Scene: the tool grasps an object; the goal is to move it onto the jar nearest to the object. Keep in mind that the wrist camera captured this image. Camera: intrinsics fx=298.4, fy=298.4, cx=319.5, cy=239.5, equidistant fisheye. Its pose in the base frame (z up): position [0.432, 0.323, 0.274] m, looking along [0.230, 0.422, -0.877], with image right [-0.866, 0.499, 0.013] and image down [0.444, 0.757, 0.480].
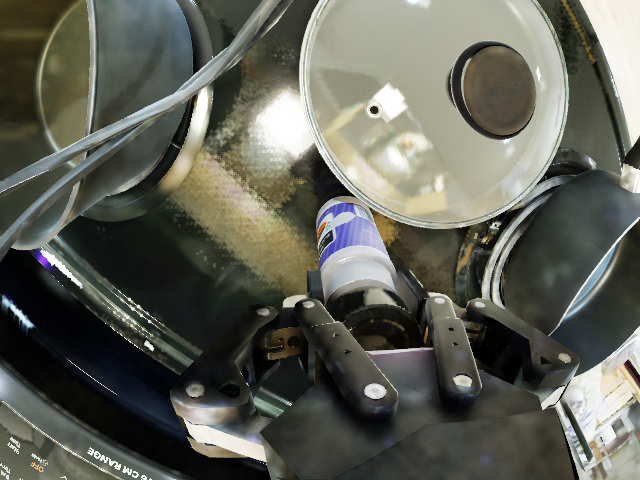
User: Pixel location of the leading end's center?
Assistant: (366,326)

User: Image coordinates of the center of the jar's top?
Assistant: (362,309)

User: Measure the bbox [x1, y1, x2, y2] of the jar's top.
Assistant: [325, 279, 399, 335]

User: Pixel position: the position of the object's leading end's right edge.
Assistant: (408,315)

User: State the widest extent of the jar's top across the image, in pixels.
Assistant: 75 px

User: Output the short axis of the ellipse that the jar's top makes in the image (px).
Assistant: 55 px

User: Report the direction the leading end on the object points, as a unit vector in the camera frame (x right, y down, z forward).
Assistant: [-0.04, -0.23, 0.97]

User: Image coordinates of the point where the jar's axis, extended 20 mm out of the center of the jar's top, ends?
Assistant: (367,338)

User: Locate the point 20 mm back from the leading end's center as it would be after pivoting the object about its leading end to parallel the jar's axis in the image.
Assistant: (372,357)

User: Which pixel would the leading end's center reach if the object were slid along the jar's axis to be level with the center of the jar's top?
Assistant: (364,315)

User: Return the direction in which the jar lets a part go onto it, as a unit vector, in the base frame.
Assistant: [0.00, 0.00, -1.00]

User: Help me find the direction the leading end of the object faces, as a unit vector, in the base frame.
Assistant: [0.15, 0.22, -0.96]

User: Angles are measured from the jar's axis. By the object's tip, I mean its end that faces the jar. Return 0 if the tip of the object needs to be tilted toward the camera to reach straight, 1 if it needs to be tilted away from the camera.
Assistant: 0

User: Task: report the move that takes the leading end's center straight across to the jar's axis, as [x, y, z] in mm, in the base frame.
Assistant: [-1.0, -4.6, 0.0]

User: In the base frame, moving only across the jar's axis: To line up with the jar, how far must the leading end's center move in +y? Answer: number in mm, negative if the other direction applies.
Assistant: -4.6

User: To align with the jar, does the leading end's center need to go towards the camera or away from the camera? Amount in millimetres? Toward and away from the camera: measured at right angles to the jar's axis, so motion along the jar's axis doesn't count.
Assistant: towards, 4.6 mm
